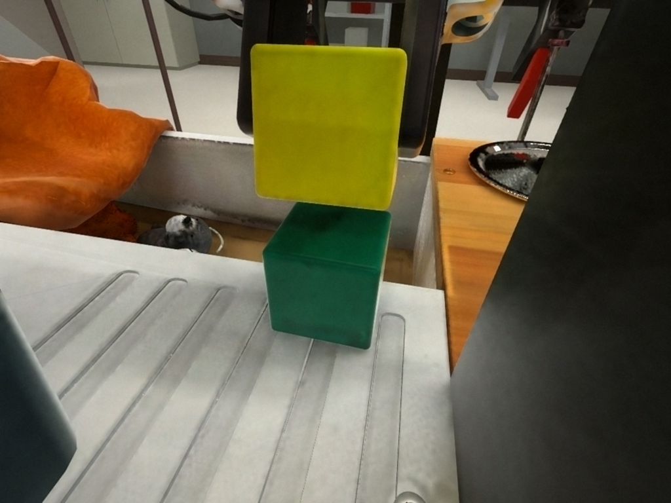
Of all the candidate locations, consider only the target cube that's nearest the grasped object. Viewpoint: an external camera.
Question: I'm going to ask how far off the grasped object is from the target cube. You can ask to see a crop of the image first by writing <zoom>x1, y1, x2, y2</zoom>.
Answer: <zoom>150, 10, 460, 320</zoom>
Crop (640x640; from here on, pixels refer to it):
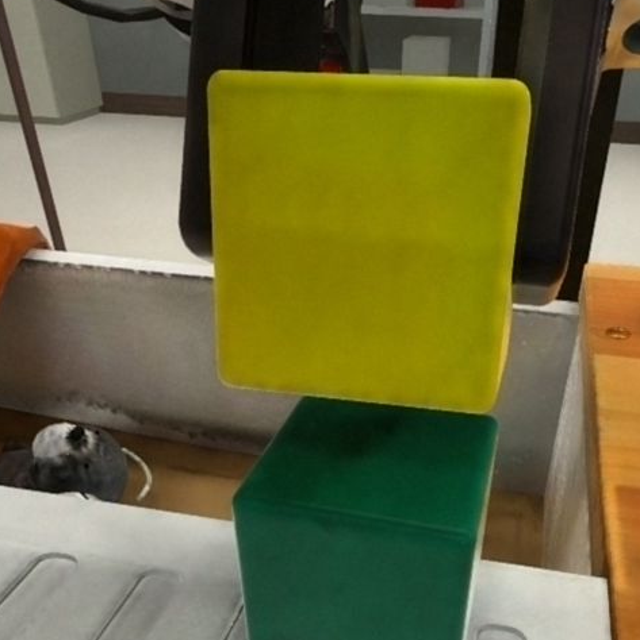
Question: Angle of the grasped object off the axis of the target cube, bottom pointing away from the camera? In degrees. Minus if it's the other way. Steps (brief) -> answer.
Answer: If it were straight, the grasped object would be seen about 63° from end-on
It's seen about 78° from end-on
Its top leans 78 - 63 = 15° further from the camera, so its bottom points nearer to the camera
Final answer: -15
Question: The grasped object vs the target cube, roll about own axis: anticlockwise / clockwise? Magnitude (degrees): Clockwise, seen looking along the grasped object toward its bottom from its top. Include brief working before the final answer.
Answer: Across its bottom, its midline runs from [263, 363] to [500, 387]
Matched to the target cube, that would run from [264, 362] to [500, 387]
So it's rolled about 1° anticlockwise
Final answer: 1° anticlockwise
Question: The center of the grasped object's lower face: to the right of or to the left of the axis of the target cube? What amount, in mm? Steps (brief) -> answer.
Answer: Bottom at [378, 374], target cube at [377, 450]
Gap along the axis ≈ 10.8 mm
Pushed straight on, it lands at [376, 449]
Its miss has a component of 1.0 px to the left
Scale that way ≈ 7.72 px/mm
Offset = 1.0 / 7.72 = 0.1 mm
Final answer: 0.1 mm left
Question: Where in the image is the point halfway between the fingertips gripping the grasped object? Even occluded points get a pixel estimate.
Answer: [384, 282]
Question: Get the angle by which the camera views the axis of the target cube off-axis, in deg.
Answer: 57
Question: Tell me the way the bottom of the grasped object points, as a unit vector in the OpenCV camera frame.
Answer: [-0.06, 0.93, 0.37]
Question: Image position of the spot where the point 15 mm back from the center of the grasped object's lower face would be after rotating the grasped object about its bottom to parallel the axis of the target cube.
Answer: [381, 249]
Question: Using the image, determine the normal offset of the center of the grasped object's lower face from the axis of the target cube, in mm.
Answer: 0.1
